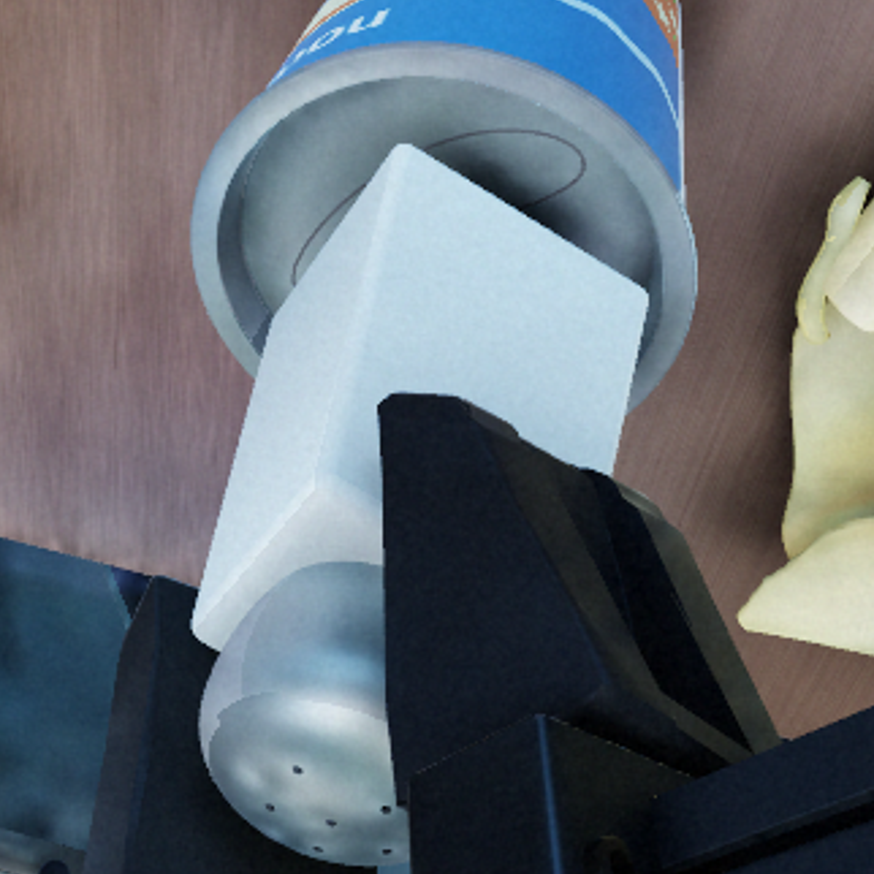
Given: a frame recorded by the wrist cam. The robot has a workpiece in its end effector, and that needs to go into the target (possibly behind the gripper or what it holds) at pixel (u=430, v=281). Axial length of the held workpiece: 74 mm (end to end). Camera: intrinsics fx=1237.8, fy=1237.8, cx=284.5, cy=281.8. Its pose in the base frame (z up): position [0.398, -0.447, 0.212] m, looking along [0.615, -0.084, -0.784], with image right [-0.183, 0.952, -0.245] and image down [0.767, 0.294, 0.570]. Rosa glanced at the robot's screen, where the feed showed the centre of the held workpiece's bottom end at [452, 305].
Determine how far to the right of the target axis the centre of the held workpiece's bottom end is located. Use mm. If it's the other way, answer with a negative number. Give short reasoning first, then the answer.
Leading end at [452, 305], target at [430, 281]
Gap along the axis ≈ 3.4 mm
Pushed straight in, it lands at [455, 290]
Its miss has a component of 26.5 px to the right
Scale that way ≈ 7.67 px/mm
Offset = 26.5 / 7.67 = 3.5 mm
=> 3.5
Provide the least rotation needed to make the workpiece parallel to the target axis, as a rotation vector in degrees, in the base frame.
[0, 1, 0]
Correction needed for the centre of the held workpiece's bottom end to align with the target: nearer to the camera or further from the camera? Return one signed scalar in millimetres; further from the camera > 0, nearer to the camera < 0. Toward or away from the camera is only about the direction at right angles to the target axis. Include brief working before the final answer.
Leading end at [452, 305], target at [430, 281]
Gap along the axis ≈ 3.4 mm
Pushed straight in, it lands at [455, 290]
Its miss has a component of 3.2 px further from the camera
Scale that way ≈ 6.15 px/mm
Offset = 3.2 / 6.15 = 0.5 mm
=> -0.5
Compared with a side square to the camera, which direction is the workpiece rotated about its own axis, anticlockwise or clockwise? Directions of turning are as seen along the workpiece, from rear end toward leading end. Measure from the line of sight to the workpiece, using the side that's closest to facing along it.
Clockwise
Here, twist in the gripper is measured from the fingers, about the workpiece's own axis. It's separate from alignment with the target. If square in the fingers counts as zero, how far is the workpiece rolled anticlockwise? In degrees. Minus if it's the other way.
10
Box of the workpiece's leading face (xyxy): [270, 133, 654, 453]
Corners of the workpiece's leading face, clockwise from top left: [402, 133], [654, 290], [494, 453], [270, 319]
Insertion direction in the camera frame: [0.24, -0.57, 0.78]
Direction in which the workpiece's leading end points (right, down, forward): [0.25, -0.56, 0.79]
